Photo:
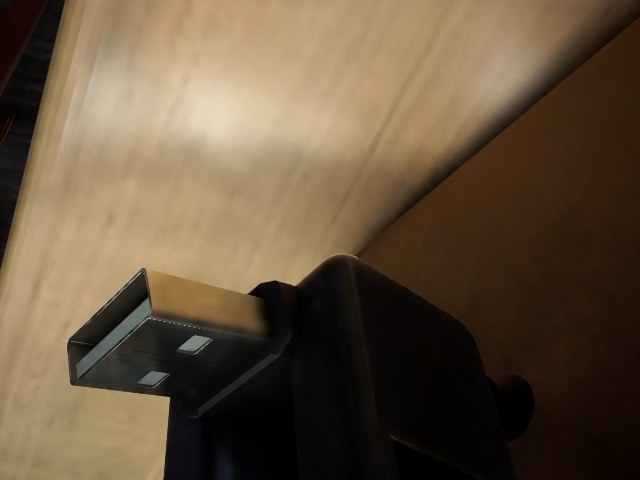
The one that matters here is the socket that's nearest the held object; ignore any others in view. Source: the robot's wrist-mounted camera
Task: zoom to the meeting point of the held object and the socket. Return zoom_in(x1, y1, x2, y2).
zoom_in(430, 330, 580, 480)
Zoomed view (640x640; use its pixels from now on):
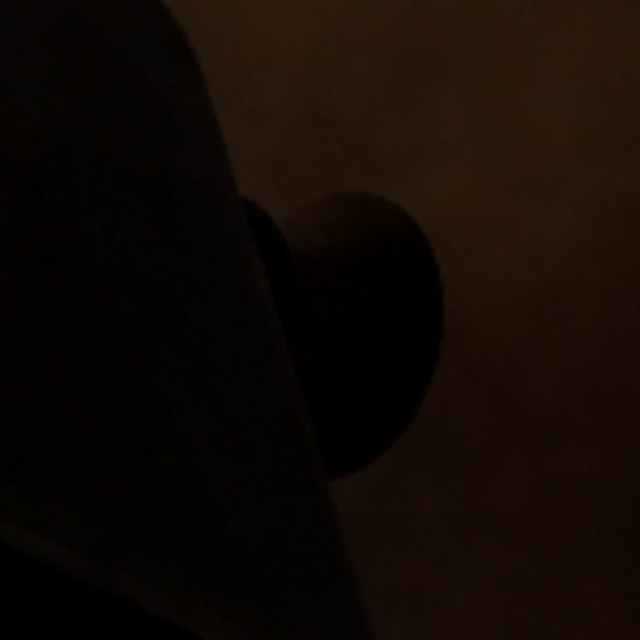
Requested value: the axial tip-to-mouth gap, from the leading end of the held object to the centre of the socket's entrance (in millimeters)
2.7
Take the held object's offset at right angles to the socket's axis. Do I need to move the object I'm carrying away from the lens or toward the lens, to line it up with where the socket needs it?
I need to move it toward the lens.
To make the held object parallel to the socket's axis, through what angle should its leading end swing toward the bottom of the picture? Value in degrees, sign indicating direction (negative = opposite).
+5
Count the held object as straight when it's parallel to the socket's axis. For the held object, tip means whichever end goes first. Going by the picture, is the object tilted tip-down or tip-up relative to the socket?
tip-up
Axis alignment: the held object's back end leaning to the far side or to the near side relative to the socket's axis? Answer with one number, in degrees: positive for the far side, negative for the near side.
-18
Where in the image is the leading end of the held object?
x=213, y=290
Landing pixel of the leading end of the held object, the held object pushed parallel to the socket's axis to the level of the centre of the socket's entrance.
x=276, y=311
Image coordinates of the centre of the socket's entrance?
x=330, y=333
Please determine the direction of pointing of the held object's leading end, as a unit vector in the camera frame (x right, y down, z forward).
[0.68, 0.25, 0.69]
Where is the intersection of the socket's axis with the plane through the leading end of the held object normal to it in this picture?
x=267, y=311
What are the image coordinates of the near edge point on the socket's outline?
x=435, y=370
